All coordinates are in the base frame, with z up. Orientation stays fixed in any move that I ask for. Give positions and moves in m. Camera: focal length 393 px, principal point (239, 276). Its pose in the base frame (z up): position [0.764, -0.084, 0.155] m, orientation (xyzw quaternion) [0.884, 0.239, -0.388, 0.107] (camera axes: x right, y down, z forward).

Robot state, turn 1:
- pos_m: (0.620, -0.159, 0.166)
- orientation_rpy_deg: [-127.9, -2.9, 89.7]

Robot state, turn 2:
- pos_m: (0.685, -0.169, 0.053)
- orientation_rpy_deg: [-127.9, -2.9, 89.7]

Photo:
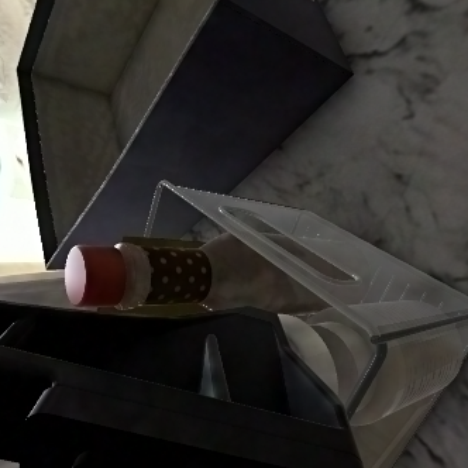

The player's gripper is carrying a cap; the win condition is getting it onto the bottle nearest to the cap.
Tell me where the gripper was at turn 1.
(0.620, -0.159, 0.166)

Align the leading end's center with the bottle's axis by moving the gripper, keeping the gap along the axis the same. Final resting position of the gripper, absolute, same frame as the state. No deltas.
(0.687, -0.171, 0.053)

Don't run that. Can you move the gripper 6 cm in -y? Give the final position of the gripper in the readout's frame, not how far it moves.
(0.685, -0.229, 0.053)
